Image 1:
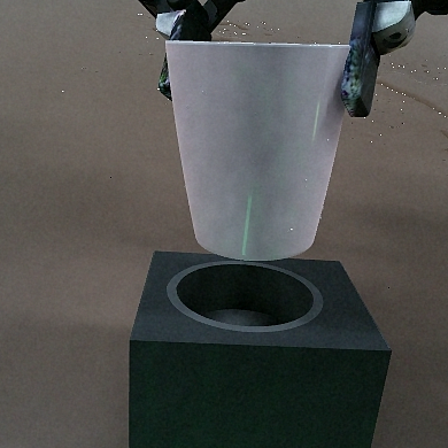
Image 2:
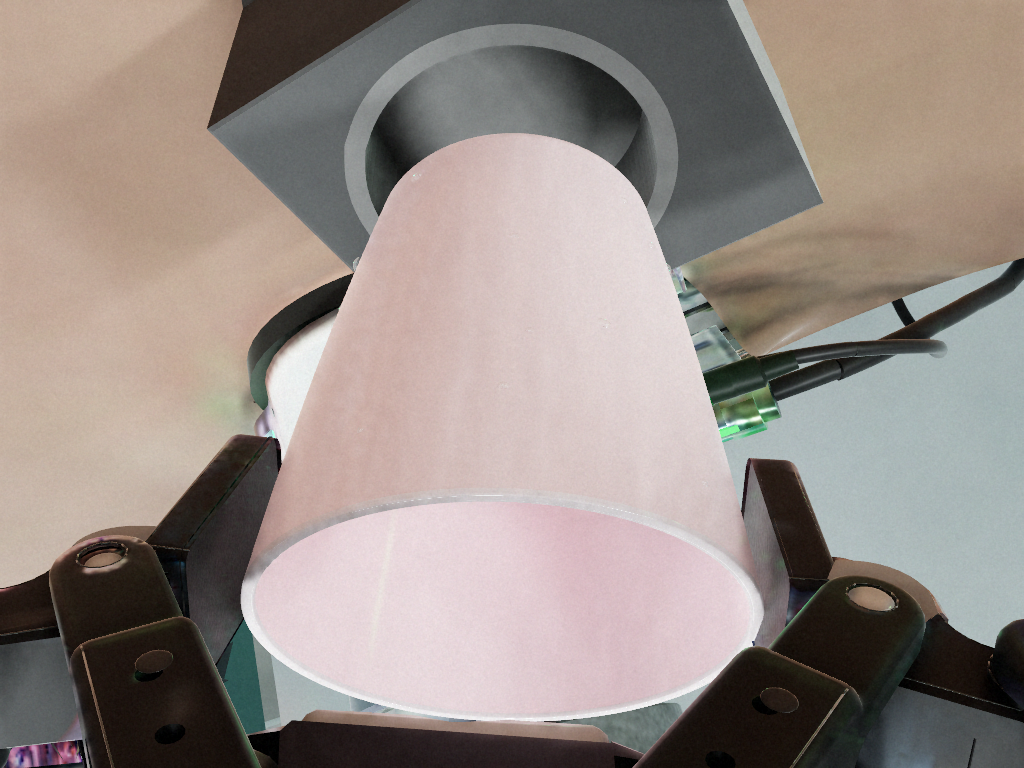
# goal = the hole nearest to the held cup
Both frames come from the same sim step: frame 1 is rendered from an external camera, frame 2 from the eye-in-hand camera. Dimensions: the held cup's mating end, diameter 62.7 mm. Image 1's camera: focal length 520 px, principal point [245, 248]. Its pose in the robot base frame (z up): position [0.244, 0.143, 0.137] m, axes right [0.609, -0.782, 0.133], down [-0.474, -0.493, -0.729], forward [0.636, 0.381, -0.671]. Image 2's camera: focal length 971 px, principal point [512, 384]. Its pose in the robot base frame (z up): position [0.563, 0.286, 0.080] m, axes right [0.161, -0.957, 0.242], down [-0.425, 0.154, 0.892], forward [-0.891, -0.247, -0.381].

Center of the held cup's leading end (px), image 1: [254, 239]
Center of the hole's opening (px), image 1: [245, 291]
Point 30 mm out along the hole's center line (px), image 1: [250, 232]
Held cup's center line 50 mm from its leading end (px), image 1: [257, 130]
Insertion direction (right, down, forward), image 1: [-0.08, 0.93, 0.36]
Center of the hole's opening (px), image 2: [511, 178]
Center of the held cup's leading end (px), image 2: [515, 237]
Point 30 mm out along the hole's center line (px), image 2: [515, 271]
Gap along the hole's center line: 24.9 mm
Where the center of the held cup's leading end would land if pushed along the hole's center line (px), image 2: [512, 162]
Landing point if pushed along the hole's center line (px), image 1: [249, 288]
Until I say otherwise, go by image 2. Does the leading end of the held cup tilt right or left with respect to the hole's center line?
Right
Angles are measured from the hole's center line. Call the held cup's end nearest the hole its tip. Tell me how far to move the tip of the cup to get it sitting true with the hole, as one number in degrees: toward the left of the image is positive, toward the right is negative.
3°
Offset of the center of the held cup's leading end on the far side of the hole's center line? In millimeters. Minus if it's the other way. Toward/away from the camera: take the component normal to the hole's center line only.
-4.4
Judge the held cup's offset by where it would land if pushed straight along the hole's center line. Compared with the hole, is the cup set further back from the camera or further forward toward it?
Further forward
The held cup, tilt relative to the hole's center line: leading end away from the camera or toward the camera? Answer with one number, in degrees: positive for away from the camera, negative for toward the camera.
-2
